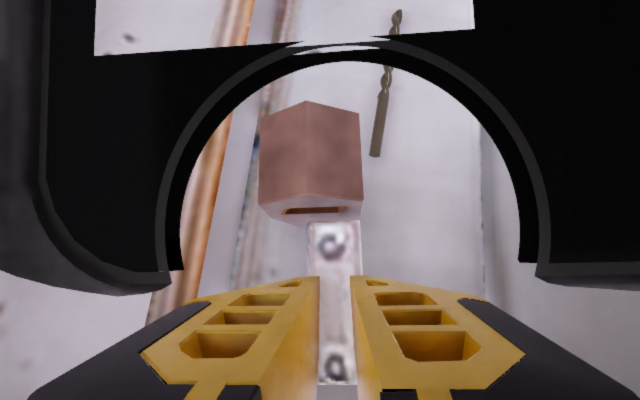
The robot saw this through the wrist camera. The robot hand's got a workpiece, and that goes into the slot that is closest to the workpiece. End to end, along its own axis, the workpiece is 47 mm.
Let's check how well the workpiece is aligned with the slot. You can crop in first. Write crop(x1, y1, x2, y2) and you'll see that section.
crop(230, 70, 560, 400)
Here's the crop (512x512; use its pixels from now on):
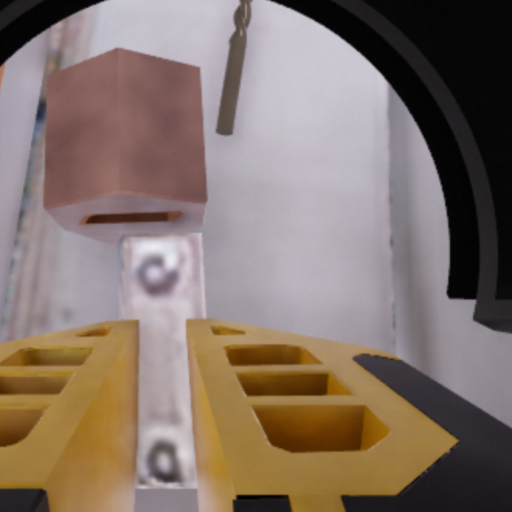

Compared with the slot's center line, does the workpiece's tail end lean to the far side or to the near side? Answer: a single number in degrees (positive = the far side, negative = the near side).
6.3

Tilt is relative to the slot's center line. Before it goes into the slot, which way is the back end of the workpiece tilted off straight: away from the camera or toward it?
The back end is tilted 6.3° away from the camera.

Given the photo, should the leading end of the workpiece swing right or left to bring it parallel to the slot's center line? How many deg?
0.7 deg right
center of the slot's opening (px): (129, 218)
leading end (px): (158, 233)
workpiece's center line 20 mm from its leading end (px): (162, 339)
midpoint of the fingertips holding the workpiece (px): (161, 345)
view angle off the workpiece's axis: 84.2 deg
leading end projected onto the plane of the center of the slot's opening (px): (157, 217)
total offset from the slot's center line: 5.6 mm
